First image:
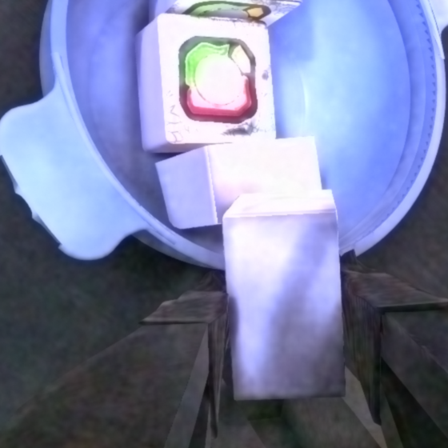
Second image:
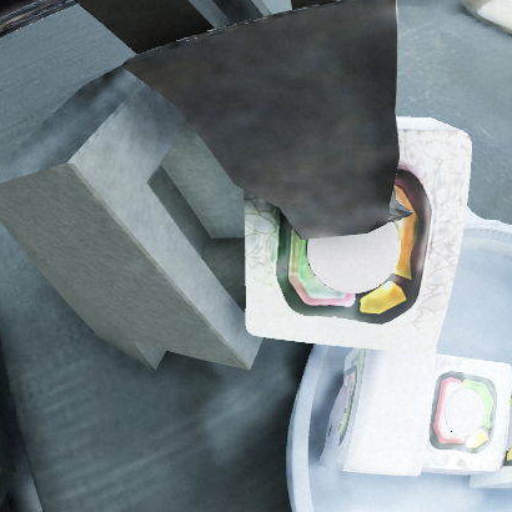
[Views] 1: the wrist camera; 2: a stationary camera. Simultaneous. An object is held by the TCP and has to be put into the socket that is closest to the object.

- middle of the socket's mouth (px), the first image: (288, 396)
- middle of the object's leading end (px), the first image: (292, 367)
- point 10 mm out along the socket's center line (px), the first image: (296, 357)
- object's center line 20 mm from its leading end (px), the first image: (287, 278)
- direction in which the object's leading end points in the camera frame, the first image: [0.06, 0.99, 0.12]
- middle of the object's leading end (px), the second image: (259, 221)
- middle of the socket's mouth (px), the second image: (229, 215)
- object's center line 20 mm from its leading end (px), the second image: (360, 226)
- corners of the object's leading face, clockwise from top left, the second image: (239, 129), (266, 118), (269, 281), (245, 333)
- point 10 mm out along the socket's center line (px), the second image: (272, 213)
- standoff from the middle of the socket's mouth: 6 mm
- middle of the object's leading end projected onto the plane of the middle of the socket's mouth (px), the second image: (232, 222)
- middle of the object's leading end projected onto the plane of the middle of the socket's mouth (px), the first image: (286, 391)
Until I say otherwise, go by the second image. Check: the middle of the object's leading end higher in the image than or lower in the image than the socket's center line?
lower
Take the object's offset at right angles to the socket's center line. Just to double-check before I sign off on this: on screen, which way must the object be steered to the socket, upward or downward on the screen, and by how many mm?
Upward, 1 mm
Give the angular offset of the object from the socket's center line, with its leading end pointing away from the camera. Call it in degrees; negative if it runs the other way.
-17
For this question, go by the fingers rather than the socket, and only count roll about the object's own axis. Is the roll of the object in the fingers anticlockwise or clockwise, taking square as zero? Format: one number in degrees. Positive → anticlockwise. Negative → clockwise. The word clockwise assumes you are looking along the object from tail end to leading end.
-6
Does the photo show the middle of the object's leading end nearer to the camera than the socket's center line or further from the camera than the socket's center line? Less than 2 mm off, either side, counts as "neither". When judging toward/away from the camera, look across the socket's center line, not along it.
neither
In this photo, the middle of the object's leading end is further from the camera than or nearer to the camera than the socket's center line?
further
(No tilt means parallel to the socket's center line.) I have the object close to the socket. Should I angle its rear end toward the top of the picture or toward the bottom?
Top
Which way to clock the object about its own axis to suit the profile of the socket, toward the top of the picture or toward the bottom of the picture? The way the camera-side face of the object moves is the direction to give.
down
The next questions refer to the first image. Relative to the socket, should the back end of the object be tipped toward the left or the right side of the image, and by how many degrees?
Toward the right side, 15 degrees
